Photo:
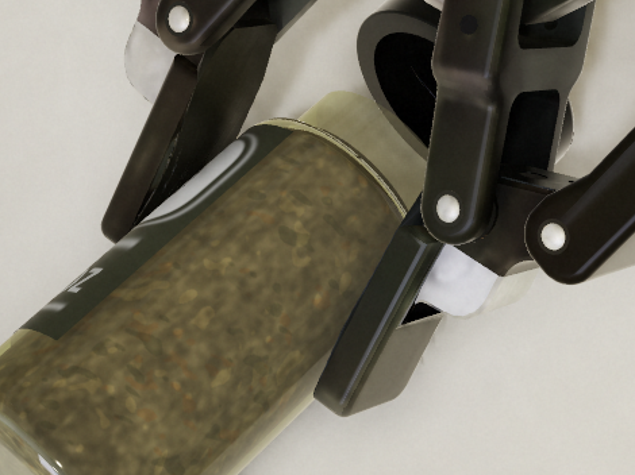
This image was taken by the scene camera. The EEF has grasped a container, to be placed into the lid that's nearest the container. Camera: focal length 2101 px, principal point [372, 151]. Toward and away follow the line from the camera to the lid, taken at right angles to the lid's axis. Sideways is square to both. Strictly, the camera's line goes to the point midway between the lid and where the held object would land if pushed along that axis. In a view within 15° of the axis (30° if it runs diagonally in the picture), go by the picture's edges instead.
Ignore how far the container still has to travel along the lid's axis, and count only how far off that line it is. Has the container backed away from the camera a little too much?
Yes
